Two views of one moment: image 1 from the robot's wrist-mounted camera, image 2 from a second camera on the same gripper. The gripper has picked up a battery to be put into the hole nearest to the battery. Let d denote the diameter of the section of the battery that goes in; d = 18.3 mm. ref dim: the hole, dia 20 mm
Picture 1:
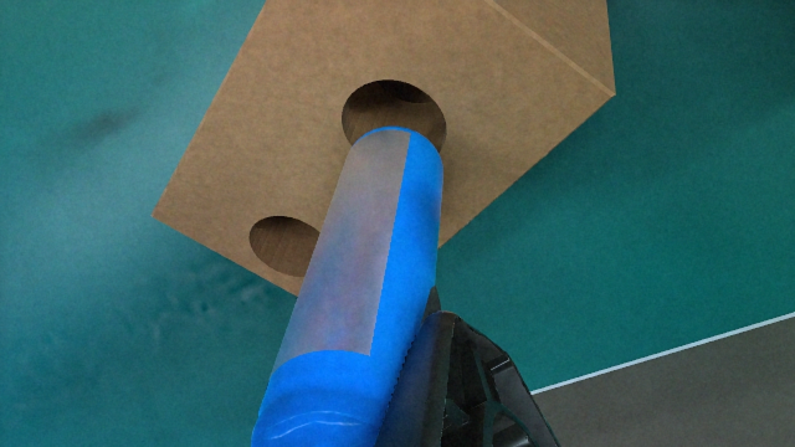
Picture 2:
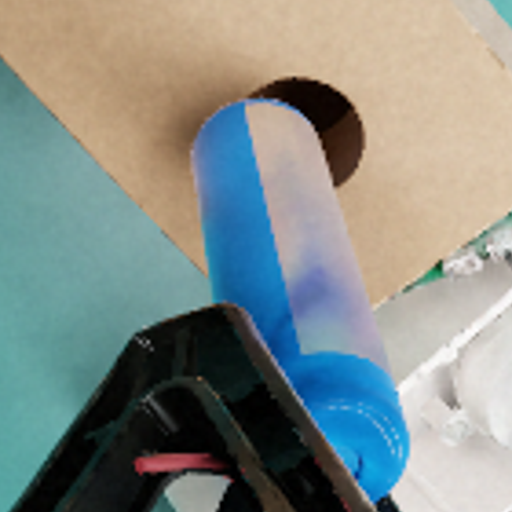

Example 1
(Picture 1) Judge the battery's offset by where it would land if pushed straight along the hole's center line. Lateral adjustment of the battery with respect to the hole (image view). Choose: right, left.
Left
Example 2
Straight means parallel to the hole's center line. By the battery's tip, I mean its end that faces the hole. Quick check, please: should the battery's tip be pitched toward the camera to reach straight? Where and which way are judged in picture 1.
Yes
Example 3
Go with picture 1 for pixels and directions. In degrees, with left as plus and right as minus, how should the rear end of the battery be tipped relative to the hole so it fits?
+2°
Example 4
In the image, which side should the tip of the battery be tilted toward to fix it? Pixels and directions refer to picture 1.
Right
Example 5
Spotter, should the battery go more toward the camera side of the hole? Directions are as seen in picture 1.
Yes
